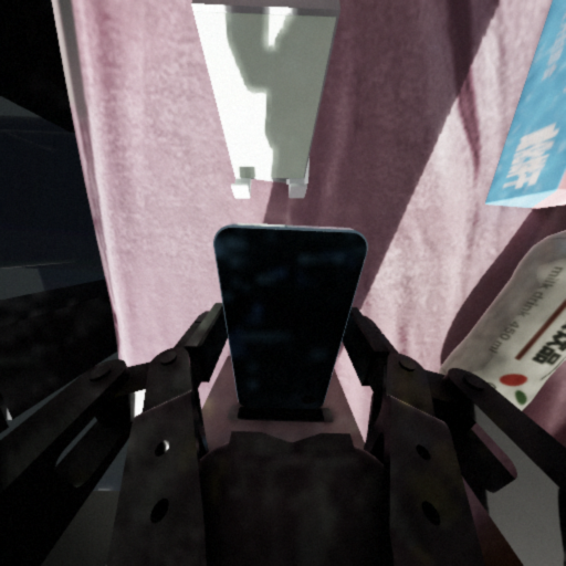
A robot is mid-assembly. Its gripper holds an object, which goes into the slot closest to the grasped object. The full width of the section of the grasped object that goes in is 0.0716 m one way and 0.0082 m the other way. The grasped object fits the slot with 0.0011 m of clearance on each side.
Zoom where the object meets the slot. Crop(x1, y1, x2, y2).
crop(90, 140, 410, 460)
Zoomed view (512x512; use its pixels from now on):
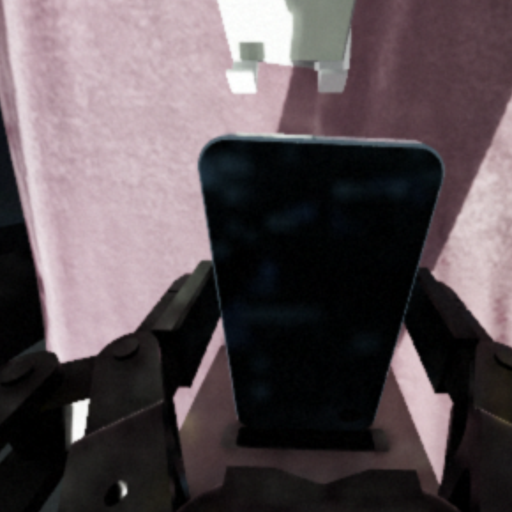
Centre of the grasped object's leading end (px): (305, 421)
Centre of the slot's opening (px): (305, 437)
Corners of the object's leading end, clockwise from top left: (250, 412), (360, 415), (363, 431), (247, 428)
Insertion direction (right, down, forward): [-0.04, 0.97, 0.24]
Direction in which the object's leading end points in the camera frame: [-0.04, 0.89, 0.46]
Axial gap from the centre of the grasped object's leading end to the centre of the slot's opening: 0.82 cm
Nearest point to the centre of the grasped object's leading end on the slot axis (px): (306, 425)
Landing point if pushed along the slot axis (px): (305, 433)
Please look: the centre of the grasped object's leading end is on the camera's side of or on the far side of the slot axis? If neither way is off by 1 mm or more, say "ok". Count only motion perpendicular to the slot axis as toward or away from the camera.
Far side
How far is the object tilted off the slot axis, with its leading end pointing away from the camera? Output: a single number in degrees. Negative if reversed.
+14
